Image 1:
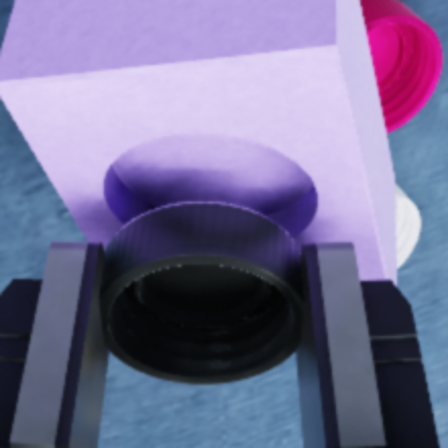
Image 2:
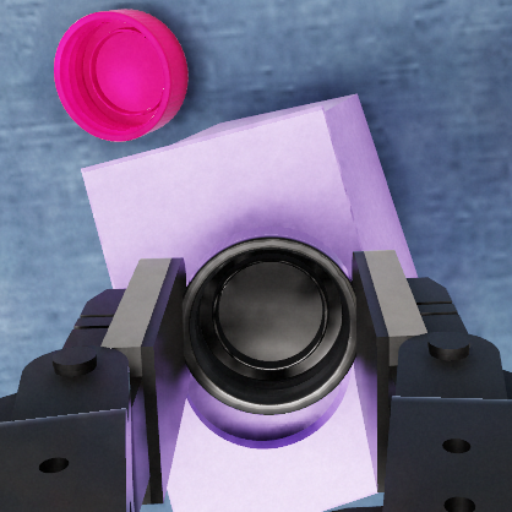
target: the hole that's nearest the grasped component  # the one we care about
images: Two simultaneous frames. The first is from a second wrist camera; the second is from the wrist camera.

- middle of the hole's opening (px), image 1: (210, 199)
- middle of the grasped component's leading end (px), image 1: (202, 268)
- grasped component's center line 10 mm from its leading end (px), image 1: (201, 323)
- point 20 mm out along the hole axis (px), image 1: (196, 327)
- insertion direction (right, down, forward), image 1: [0.12, -0.71, 0.69]
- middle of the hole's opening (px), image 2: (266, 361)
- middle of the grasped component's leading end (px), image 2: (270, 309)
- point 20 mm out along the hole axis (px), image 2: (274, 380)
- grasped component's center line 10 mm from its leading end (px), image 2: (270, 326)
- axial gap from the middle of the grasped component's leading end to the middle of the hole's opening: 5.5 mm
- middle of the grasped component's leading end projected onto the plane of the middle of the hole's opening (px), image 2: (268, 306)
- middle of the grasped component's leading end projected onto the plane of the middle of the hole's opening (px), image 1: (206, 235)

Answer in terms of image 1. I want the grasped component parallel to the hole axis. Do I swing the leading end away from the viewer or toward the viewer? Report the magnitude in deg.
toward, 11°

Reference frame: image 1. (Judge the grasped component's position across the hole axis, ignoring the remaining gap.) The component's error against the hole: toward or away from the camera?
Away

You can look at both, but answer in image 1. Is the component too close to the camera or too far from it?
Too far

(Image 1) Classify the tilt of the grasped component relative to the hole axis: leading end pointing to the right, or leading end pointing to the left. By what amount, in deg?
left, 4°

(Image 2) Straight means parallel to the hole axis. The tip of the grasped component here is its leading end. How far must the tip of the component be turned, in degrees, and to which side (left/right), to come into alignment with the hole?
4 degrees, left

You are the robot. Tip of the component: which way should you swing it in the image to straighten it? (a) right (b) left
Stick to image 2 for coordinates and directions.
b

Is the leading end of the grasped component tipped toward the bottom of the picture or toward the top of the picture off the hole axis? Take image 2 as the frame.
up
